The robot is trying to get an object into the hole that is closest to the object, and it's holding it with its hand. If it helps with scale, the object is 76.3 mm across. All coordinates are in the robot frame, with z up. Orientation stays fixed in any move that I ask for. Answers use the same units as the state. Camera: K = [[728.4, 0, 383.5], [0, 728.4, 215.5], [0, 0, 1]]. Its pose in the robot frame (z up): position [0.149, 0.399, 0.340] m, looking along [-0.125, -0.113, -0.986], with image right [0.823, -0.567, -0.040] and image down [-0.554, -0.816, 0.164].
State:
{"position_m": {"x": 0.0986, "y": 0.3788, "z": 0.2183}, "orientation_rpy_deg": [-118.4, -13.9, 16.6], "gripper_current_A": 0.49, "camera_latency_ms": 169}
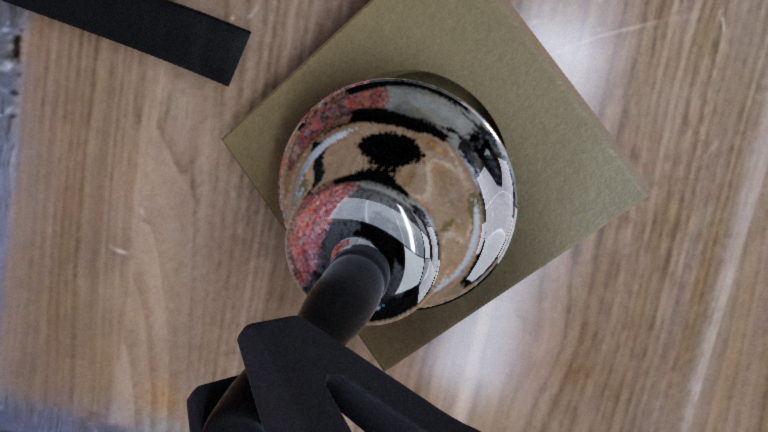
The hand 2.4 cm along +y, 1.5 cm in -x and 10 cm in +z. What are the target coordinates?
{"x": 0.0836, "y": 0.4028, "z": 0.3183}
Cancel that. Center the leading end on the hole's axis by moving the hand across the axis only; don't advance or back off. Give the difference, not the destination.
{"x": -0.0073, "y": 0.0080, "z": -0.0035}
